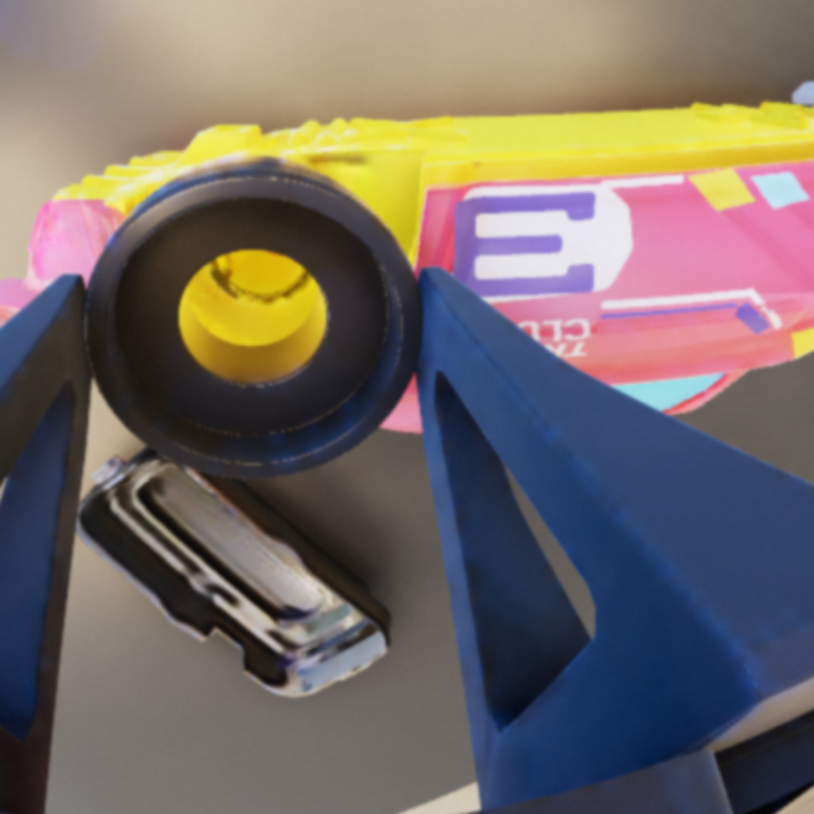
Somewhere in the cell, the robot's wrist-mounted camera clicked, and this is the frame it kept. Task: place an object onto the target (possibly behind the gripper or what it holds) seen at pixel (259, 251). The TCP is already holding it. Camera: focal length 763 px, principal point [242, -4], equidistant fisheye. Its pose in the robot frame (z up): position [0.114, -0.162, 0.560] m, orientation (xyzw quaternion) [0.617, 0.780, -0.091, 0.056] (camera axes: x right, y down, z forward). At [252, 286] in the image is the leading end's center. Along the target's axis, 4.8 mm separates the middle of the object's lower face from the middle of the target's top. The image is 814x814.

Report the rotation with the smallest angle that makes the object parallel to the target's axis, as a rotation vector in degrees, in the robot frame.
[11, 1, 0]
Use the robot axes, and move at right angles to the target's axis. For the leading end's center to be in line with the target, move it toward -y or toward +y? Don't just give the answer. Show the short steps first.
Move to the right ≈ 0.3 mm, along [-0.24, 0.97, 0.00]
Move toward the bottom of the picture ≈ -4.8 mm, along [0.97, 0.24, 0.00]
y: 0.3 × 0.97 + -4.8 × 0.24 = -0.9 mm
Answer: -y
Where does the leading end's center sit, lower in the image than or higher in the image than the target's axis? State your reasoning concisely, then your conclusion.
Leading end at [252, 286], target at [259, 251]
Gap along the axis ≈ 4.8 mm
Pushed straight on, it lands at [257, 277]
Its miss has a component of 26.7 px toward the bottom of the picture
Scale that way ≈ 5.61 px/mm
Offset = 26.7 / 5.61 = 4.8 mm
Answer: lower
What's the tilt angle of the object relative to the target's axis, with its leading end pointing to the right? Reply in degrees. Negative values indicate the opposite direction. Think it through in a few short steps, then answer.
Leading end at [252, 286]
20 mm back along its center line: [252, 331]
If it were straight, that would be at [224, 327]
The difference has a component of 27.6 px to the right
At about 7.14 px/mm, that's 27.6 / 7.14 = 3.9 mm
Its back end leans asin(3.9 / 20) = 11° that way, so its leading end points to the left
Answer: -11
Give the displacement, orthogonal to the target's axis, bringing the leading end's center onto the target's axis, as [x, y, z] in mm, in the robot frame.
[-4.7, -0.8, 0.0]
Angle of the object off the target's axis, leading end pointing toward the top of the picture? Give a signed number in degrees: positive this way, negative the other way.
1
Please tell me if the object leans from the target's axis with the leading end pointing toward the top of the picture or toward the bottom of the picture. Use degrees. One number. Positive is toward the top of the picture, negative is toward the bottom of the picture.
1
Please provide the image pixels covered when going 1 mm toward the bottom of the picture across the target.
5.7
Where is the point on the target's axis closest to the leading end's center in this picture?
[254, 258]
